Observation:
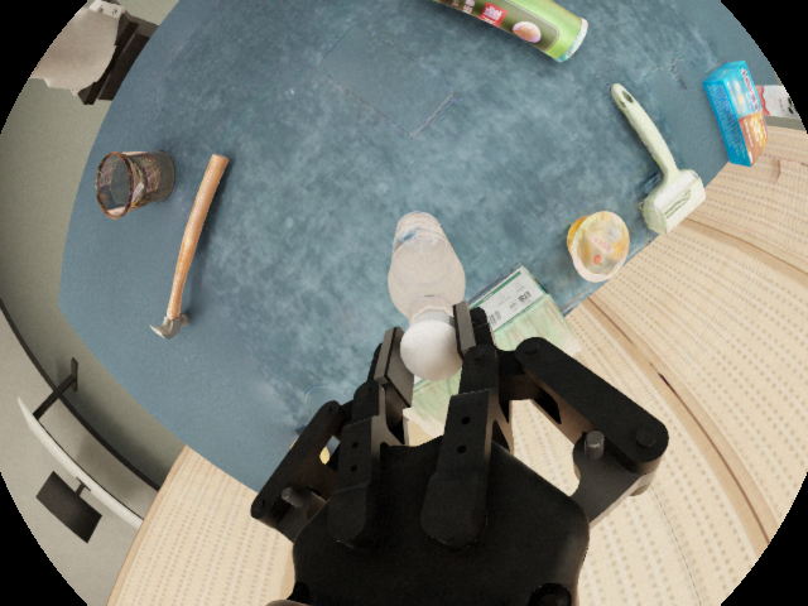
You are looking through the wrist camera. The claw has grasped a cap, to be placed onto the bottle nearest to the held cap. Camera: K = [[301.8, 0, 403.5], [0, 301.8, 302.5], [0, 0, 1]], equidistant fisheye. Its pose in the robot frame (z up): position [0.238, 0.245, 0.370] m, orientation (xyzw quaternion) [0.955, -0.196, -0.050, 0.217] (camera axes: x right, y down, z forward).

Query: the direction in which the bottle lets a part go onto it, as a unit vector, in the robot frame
[0.00, 0.00, -1.00]
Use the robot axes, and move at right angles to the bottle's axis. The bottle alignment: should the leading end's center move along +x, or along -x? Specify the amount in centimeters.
+x, 0.07 cm
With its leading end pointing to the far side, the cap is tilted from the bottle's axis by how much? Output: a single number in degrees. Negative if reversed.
13
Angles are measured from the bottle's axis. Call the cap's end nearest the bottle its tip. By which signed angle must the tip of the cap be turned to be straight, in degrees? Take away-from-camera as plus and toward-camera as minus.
-13°
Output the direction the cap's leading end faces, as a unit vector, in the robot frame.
[0.12, -0.25, -0.96]
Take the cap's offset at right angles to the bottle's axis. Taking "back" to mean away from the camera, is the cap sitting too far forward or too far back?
too far back
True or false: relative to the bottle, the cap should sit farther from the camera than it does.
False
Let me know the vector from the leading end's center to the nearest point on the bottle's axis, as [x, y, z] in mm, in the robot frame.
[0.7, 3.7, 0.0]
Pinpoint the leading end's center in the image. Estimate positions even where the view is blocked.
(436, 341)
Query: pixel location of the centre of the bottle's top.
(433, 326)
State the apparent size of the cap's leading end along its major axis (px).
61 px
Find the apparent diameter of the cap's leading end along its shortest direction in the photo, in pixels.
56 px
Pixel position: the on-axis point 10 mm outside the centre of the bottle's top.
(435, 337)
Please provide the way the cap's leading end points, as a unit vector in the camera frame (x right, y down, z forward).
[0.22, -0.25, 0.94]
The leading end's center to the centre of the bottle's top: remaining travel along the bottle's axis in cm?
0.81 cm
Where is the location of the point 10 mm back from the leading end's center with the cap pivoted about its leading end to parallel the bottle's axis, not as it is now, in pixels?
(437, 352)
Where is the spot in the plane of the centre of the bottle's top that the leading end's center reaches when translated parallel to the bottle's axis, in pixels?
(434, 332)
